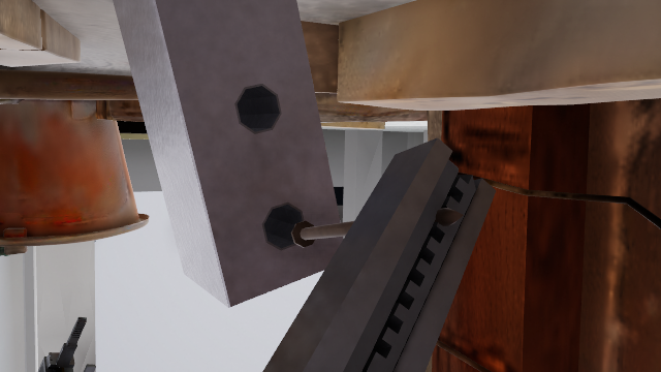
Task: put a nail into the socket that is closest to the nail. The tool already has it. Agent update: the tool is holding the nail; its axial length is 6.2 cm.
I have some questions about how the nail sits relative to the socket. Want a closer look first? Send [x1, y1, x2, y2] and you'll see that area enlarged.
[210, 180, 380, 350]
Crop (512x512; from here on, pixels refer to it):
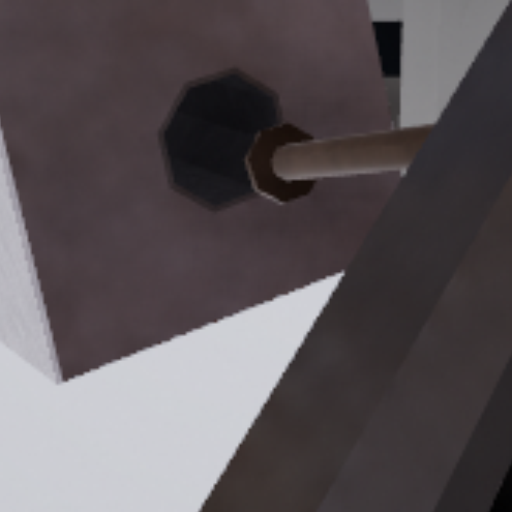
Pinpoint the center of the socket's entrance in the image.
(224,139)
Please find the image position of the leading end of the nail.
(281,163)
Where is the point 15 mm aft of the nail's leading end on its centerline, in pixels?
(360,153)
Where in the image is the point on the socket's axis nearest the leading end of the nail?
(288,161)
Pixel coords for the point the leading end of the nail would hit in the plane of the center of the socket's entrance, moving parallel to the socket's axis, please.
(218,141)
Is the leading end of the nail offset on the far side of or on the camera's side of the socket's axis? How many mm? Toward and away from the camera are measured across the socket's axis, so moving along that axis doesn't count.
0.5 mm to the camera's side
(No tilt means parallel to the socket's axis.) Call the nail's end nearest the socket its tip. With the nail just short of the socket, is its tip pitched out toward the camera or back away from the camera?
Back away from the camera
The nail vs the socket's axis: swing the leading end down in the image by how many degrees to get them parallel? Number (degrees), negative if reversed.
-10
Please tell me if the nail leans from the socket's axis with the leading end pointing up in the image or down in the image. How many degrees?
10 degrees down
